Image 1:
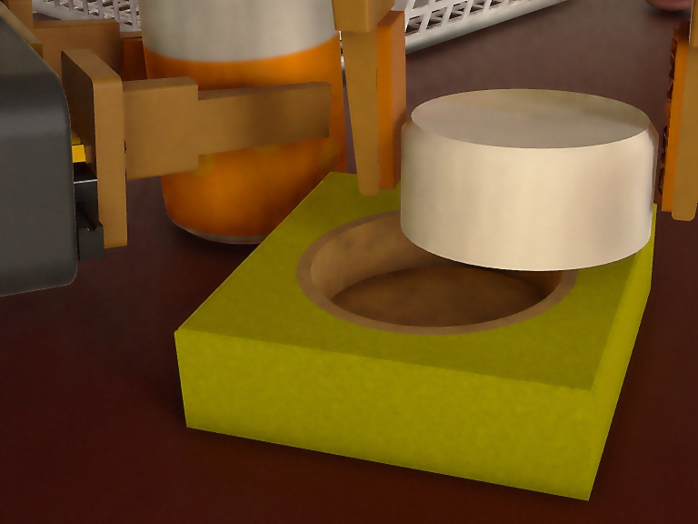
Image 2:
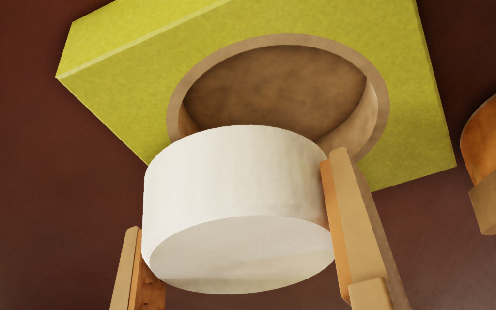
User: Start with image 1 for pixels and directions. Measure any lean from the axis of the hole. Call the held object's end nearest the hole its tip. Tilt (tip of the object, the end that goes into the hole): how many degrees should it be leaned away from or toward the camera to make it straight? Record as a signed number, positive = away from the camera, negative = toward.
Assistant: 5.4°

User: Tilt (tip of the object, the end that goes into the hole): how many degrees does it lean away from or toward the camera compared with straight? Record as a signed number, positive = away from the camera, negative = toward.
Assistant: -5.4°

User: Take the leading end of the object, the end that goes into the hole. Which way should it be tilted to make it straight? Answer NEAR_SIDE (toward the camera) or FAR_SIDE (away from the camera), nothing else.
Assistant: FAR_SIDE

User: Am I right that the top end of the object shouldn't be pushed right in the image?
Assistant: Yes

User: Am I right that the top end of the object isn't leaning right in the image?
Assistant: No

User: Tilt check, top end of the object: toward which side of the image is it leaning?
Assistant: Right

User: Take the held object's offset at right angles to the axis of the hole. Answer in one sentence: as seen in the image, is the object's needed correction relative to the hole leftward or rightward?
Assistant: Its needed correction is leftward.

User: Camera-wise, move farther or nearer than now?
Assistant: Nearer

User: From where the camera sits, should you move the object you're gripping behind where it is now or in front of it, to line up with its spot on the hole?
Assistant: In front

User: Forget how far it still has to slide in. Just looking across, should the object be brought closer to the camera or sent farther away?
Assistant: closer
